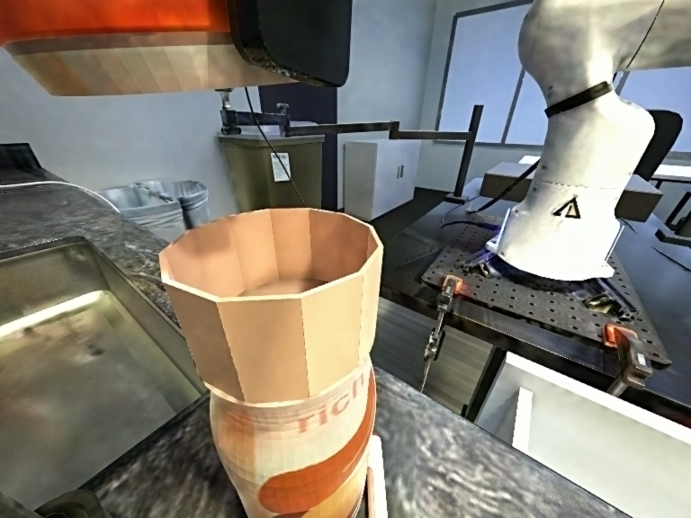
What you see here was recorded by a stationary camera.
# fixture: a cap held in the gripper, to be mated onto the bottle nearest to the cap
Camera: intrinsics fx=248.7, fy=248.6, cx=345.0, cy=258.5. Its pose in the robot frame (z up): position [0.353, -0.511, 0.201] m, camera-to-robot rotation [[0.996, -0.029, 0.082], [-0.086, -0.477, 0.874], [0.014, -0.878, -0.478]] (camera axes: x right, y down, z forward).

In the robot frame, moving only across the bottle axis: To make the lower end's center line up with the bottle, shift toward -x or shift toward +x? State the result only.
+x
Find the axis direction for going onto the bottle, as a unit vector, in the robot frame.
[0.00, 0.00, -1.00]
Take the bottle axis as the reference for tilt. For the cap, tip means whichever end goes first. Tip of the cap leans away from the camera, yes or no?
Yes
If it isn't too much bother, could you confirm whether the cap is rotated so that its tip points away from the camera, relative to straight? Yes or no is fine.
Yes
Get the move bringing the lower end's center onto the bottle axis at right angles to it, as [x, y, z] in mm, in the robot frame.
[14.5, -10.8, 0.0]
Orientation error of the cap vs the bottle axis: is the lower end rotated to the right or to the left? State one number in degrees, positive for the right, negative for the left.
6
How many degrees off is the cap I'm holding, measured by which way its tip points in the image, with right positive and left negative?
6°
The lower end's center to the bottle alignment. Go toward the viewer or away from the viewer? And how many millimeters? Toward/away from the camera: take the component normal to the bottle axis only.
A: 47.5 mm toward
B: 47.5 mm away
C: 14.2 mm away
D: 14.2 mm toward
D
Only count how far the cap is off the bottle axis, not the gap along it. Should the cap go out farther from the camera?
No
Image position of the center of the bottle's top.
[279, 237]
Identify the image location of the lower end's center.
[213, 81]
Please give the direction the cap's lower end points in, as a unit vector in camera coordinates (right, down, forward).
[0.04, 0.78, 0.62]
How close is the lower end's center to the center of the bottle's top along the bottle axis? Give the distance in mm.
41.6 mm
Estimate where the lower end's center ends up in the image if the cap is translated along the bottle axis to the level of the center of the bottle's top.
[242, 226]
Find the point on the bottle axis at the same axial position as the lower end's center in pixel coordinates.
[260, 76]
